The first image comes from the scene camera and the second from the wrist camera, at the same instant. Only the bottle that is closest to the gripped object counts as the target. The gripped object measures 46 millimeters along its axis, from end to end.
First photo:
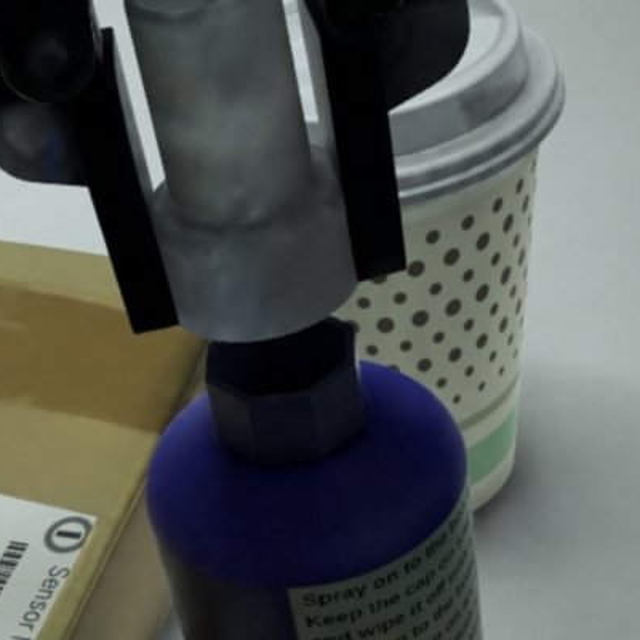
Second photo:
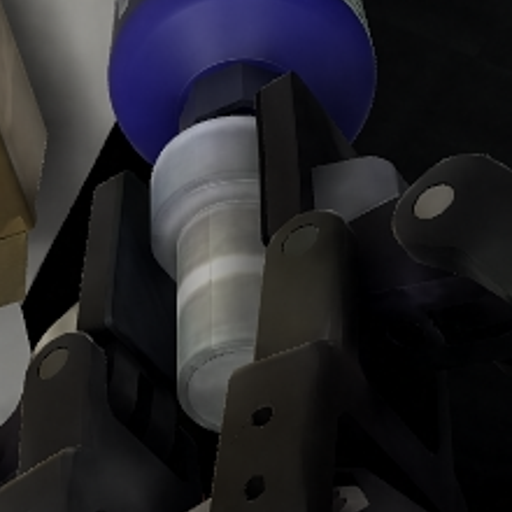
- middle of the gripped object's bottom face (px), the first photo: (262, 281)
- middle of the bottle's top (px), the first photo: (279, 353)
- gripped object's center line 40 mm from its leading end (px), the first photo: (206, 21)
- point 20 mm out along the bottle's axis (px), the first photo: (256, 238)
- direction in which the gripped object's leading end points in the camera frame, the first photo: [0.24, 0.73, 0.64]
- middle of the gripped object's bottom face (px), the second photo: (238, 185)
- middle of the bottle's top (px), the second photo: (246, 155)
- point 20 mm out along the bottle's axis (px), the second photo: (250, 228)
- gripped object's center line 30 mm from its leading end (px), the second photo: (244, 314)
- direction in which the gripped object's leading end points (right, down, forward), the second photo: [0.01, -0.61, 0.79]
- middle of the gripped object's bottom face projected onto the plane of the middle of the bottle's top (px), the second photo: (236, 145)
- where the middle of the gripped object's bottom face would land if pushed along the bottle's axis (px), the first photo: (275, 343)
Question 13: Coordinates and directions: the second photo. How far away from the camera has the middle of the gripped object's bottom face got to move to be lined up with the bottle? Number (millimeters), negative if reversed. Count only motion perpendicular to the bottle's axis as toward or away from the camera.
2.2
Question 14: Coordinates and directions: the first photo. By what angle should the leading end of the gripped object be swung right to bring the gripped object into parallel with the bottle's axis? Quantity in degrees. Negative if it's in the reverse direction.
-1
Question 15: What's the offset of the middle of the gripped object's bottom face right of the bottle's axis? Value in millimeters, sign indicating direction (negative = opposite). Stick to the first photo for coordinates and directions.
-0.3
